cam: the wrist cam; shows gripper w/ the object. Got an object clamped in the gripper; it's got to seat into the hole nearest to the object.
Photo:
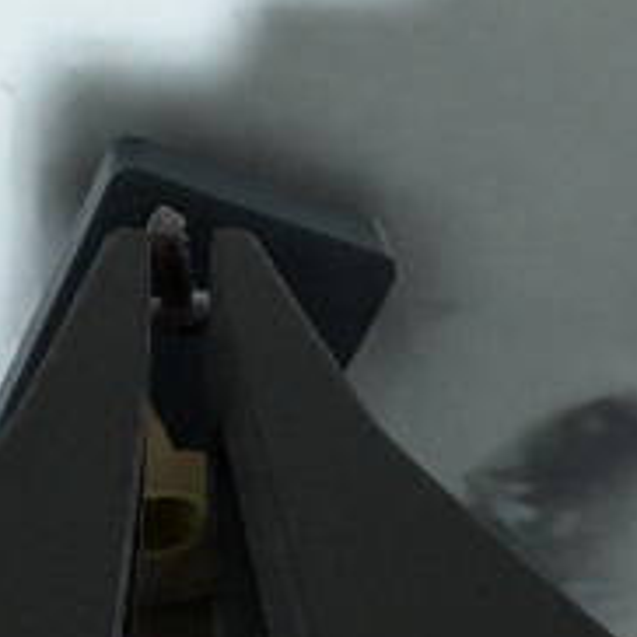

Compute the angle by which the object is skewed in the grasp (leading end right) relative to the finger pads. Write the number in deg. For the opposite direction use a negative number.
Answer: 9
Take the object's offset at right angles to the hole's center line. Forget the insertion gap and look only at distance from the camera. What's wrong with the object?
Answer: Too far from the camera.
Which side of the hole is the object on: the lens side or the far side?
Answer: the far side
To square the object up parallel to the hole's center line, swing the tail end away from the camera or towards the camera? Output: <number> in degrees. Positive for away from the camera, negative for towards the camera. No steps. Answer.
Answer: -6
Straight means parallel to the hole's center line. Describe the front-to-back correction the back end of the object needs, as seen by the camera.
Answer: Leaning toward the camera
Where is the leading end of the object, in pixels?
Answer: (181, 330)
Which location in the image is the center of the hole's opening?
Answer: (155, 522)
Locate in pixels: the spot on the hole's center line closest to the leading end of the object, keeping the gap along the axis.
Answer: (131, 362)
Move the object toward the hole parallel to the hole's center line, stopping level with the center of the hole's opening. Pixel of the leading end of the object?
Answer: (202, 488)
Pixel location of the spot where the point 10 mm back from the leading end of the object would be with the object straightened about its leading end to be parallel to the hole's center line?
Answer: (167, 226)
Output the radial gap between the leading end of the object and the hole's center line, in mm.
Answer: 6 mm
